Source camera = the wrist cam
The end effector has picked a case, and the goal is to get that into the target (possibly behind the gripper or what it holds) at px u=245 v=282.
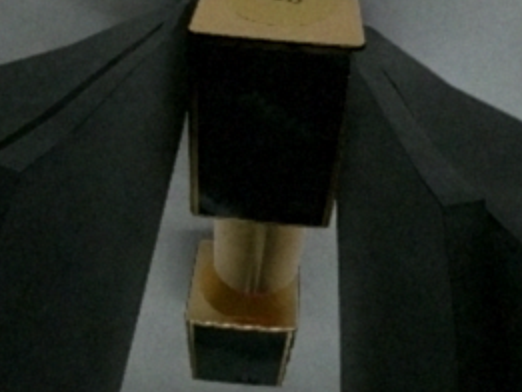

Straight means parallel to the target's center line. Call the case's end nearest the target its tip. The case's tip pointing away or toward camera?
toward

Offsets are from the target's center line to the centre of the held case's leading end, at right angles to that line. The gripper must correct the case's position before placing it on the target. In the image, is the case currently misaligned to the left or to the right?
To the right

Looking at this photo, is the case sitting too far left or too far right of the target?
It's sitting too far right.

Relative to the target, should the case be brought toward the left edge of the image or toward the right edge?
It should be brought toward the left edge.
